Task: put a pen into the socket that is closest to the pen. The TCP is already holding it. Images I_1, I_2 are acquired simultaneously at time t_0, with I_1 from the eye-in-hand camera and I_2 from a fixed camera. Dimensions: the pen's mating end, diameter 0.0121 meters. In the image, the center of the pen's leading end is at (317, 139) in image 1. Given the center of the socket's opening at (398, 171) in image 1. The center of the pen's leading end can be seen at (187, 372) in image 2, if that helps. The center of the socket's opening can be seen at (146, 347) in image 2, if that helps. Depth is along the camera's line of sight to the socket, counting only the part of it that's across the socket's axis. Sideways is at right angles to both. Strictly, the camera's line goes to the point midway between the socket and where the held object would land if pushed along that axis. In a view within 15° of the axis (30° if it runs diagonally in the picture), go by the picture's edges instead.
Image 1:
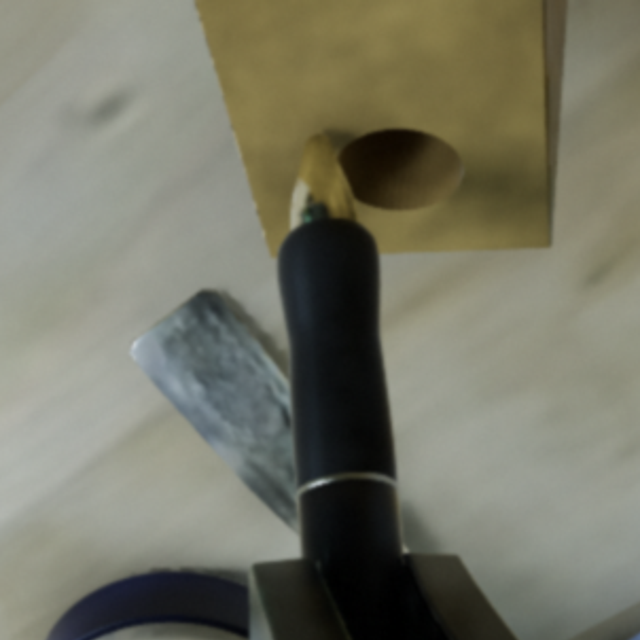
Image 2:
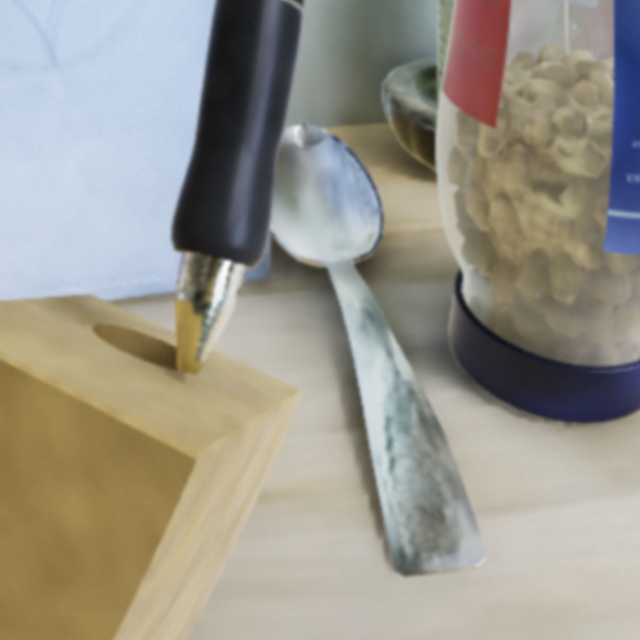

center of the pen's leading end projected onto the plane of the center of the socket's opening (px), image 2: (183, 381)

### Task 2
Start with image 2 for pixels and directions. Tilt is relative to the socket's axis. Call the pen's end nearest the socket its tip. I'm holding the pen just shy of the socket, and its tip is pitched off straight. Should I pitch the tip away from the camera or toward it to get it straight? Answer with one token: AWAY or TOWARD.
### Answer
AWAY

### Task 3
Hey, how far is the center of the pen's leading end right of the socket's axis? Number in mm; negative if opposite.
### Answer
6

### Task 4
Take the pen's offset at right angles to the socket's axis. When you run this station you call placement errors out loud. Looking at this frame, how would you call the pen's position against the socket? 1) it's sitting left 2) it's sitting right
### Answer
2
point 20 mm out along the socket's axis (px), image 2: (196, 204)
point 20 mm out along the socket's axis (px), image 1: (383, 306)
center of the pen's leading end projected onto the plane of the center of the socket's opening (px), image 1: (318, 131)
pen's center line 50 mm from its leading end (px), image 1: (349, 523)

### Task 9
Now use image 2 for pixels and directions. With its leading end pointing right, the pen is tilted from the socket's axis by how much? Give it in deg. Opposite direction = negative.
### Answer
7

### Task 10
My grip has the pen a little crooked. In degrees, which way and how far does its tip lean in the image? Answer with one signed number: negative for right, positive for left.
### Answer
-7°

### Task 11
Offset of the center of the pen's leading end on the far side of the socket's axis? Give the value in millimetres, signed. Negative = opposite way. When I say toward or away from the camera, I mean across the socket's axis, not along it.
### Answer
-10

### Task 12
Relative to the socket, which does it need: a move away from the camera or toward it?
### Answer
away
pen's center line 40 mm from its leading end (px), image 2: (251, 54)
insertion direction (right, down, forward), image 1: [0.17, -0.92, 0.36]

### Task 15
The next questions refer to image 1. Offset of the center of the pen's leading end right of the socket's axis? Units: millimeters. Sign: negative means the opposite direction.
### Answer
-10

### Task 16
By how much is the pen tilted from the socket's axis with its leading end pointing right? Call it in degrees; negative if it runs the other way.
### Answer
-11

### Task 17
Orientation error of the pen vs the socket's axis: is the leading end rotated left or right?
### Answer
left
